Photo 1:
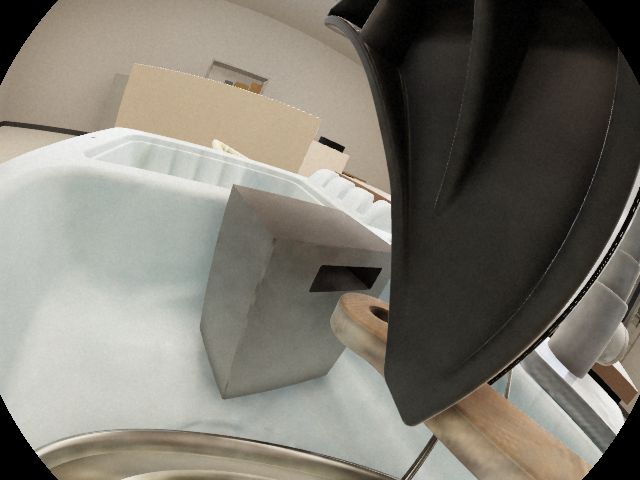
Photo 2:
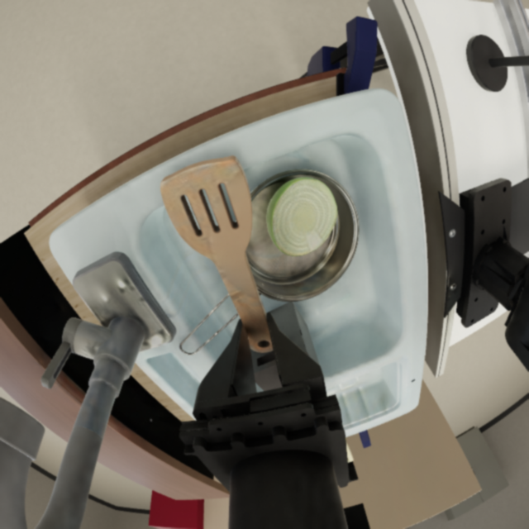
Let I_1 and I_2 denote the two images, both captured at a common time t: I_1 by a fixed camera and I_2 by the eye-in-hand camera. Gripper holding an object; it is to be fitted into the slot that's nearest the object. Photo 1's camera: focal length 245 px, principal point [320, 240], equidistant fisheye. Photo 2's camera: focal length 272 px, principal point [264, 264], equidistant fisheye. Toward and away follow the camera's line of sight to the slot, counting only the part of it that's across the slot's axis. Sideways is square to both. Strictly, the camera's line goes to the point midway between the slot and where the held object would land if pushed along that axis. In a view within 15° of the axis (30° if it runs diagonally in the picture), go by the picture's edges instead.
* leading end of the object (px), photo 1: [355, 303]
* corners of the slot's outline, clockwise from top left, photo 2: [256, 358], [285, 346], [287, 354], [257, 366]
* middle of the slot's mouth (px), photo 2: [271, 356]
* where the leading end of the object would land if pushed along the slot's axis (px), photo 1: [344, 291]
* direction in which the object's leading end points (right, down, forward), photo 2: [0.22, 0.75, 0.62]
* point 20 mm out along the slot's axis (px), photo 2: [260, 342]
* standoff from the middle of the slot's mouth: 6 mm
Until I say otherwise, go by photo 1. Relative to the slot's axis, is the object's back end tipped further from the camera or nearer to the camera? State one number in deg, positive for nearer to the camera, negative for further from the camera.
17
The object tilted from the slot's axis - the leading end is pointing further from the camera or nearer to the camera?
further
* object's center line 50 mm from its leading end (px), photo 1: [484, 425]
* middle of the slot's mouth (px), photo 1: [349, 279]
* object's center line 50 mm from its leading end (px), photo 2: [251, 311]
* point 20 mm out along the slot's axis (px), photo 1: [393, 322]
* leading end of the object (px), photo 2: [267, 348]
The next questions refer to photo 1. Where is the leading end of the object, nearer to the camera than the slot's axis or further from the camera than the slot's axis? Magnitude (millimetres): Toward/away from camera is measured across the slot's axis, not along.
further, 3 mm
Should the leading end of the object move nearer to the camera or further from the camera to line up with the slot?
nearer
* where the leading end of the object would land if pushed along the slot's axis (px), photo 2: [270, 352]
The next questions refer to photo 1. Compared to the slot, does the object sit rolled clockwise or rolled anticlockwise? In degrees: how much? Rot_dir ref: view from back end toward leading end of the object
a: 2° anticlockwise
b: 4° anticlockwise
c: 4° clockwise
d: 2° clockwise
c
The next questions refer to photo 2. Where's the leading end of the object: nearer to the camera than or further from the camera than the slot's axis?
further
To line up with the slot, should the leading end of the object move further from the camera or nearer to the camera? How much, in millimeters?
nearer, 5 mm
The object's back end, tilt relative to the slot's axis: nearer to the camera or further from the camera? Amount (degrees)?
nearer, 15°
